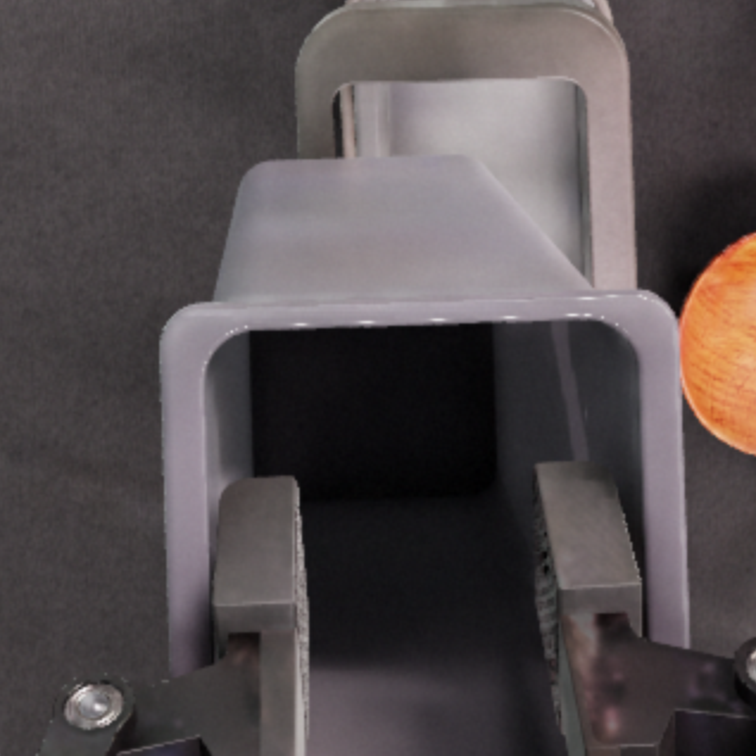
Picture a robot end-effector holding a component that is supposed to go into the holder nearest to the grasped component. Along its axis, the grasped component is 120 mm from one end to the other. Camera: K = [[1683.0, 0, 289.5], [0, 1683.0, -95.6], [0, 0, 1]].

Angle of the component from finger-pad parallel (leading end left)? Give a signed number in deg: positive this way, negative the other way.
2

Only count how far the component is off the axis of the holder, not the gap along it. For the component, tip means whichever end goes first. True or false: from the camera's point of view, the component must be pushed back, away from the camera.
False

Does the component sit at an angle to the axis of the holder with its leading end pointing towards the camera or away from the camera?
Away

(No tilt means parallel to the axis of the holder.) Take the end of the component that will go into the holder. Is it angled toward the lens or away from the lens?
Away from the lens

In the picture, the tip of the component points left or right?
left
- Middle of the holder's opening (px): [463, 252]
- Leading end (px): [370, 329]
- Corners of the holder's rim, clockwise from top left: [329, 83], [586, 77], [599, 424], [343, 422]
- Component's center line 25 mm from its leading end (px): [378, 368]
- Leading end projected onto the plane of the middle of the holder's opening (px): [380, 296]
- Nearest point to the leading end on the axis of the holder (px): [459, 282]
